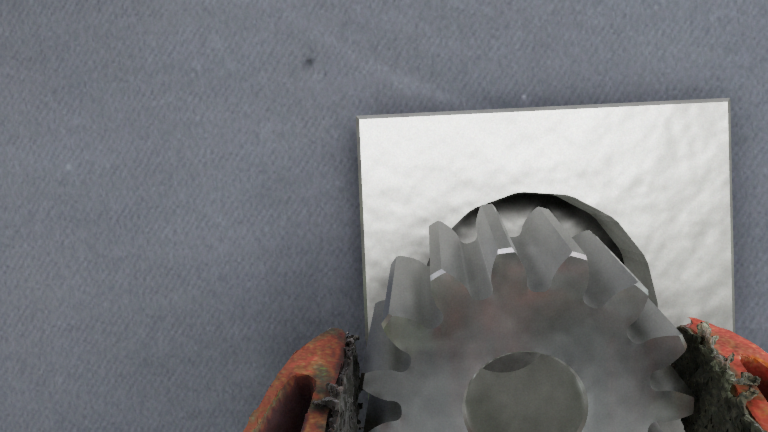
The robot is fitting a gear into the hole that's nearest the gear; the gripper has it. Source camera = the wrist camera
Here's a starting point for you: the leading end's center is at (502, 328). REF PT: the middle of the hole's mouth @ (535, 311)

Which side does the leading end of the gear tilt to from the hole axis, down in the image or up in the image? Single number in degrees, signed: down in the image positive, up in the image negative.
-11.2
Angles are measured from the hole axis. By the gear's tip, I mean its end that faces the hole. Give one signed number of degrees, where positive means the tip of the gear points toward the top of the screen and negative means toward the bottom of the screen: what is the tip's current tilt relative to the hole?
11.2
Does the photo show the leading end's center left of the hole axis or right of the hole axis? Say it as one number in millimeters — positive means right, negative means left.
-8
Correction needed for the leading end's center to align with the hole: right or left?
Right
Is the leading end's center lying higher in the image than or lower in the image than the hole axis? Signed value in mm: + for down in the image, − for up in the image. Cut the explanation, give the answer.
1
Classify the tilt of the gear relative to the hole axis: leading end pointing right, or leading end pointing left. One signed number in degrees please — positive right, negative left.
0.6
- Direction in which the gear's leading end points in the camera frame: [0.06, -0.24, 0.97]
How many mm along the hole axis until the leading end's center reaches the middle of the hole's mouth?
Can't tell exactly from nearly end-on: roughly 8 to 21 mm. A look from the side would settle it.
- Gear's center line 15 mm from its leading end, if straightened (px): (516, 351)
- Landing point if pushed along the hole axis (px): (493, 314)
